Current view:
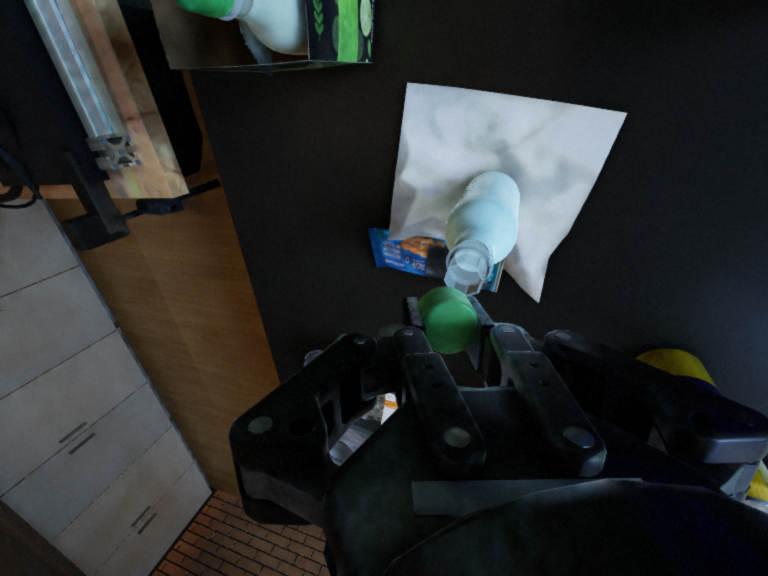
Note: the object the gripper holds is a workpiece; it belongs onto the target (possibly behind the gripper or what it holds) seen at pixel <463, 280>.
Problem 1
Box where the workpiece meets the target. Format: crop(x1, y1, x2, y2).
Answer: crop(370, 230, 500, 360)
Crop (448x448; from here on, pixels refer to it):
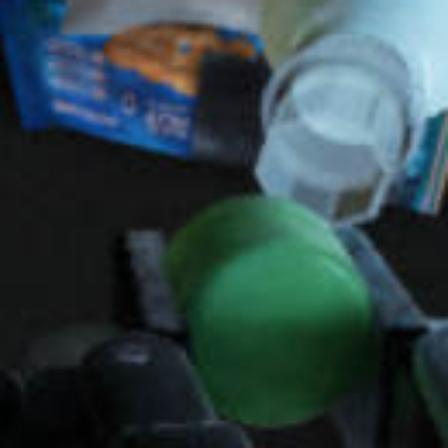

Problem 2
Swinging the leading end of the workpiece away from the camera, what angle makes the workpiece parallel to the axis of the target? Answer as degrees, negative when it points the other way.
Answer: -17

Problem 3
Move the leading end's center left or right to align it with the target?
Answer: right

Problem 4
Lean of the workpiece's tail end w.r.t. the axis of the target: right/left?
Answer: right

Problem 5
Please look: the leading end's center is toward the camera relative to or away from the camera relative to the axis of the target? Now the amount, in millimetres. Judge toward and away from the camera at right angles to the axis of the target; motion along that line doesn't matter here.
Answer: away, 5.7 mm

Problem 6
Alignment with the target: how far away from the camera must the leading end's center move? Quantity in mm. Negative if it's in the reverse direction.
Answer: -5.7
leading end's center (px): (251, 284)
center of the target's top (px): (323, 173)
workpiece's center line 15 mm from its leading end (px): (273, 331)
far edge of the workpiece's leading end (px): (230, 368)
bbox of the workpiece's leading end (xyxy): [156, 194, 345, 369]
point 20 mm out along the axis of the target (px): (299, 241)
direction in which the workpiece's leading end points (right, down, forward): [-0.02, -0.32, 0.95]
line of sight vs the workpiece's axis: 25 degrees
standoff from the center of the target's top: 25.3 mm
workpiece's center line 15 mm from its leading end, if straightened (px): (226, 348)
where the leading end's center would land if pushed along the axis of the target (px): (285, 194)
